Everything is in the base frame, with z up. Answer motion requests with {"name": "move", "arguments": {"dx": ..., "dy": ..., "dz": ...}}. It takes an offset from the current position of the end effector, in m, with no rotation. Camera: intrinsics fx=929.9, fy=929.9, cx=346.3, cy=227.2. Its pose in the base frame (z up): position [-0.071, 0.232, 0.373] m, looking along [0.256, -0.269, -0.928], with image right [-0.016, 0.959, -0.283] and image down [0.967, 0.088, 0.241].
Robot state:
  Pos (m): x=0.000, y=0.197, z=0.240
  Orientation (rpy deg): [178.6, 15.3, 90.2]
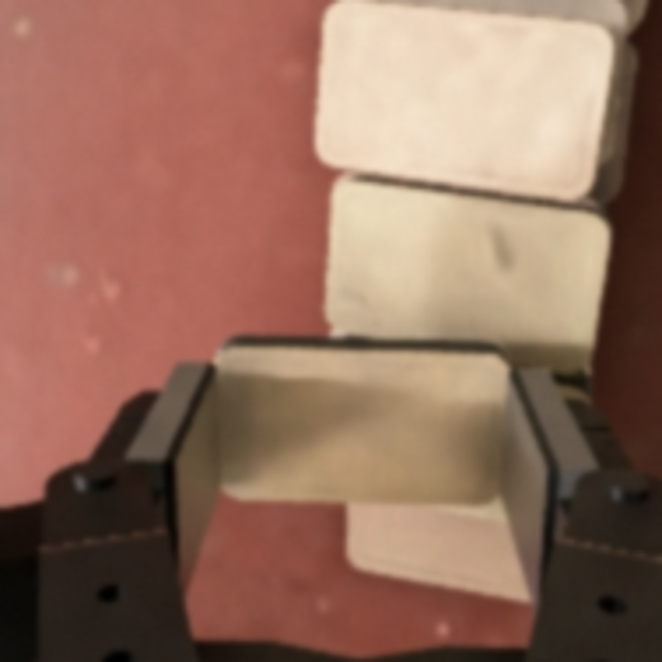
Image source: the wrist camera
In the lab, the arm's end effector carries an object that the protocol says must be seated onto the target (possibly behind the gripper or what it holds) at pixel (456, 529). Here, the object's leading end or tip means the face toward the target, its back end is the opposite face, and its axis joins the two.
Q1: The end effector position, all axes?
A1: x=0.000, y=0.197, z=0.240
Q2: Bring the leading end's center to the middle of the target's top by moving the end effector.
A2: {"name": "move", "arguments": {"dx": 0.041, "dy": 0.012, "dz": -0.034}}
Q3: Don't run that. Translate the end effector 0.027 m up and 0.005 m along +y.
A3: {"name": "move", "arguments": {"dx": 0.000, "dy": 0.005, "dz": 0.027}}
